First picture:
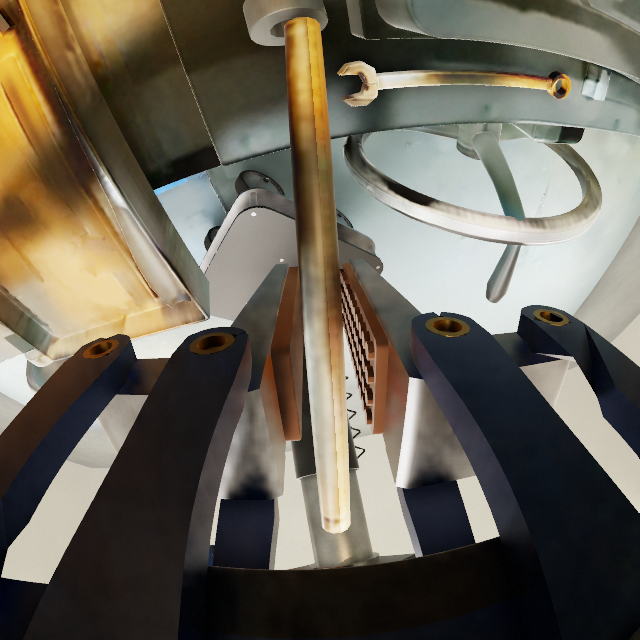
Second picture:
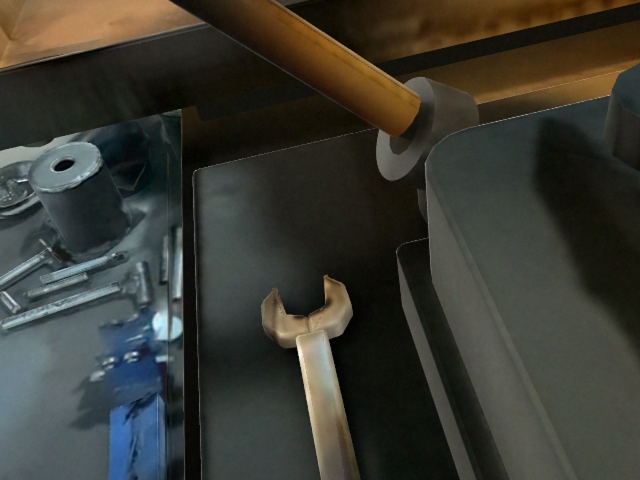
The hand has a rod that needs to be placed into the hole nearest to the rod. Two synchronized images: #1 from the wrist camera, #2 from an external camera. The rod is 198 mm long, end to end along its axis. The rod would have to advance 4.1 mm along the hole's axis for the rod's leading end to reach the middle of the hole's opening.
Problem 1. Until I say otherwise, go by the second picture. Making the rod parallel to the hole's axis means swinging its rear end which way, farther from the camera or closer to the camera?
closer

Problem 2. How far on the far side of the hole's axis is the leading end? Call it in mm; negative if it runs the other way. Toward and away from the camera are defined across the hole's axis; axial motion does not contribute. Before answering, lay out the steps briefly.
The second picture: leading end at (404, 115), hole at (403, 129)
The first picture: leading end at (302, 27), hole at (289, 28)
Let g be the gap along the axis, d the offset away from the second picture's camera, and s the offset downward in the second picture
s ≈ -3.5 mm
In the second picture it looks 0.7 mm out along the axis: 0.88 g + 0.47 d + 0.01 s = 0.7
In the first picture it looks 4.4 mm across the axis (right is positive): -0.93 d + 0.36 s = 4.4
Solving: g = 4.1 mm, d = -6.1 mm
Answer: -6.1

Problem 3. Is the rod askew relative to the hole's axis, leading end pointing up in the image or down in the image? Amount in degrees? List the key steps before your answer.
Leading end at (404, 115)
30 mm back along its center line: (310, 56)
If it were straight, that would be at (302, 82)
The difference has a component of 27.9 px up in the image
At about 4.16 px/mm, that's 27.9 / 4.16 = 6.7 mm
Its rear end leans asin(6.7 / 30) = 13° that way, so its leading end points down in the image
Answer: down, 13 deg
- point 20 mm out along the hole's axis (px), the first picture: (301, 70)
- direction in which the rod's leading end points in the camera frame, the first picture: [-0.07, -0.97, -0.22]
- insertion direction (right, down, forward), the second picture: [0.90, 0.19, 0.40]
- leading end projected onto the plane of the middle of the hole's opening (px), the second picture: (417, 120)
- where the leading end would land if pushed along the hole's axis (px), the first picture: (299, 19)

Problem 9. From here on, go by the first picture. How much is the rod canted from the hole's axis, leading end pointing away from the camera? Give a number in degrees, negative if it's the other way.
11
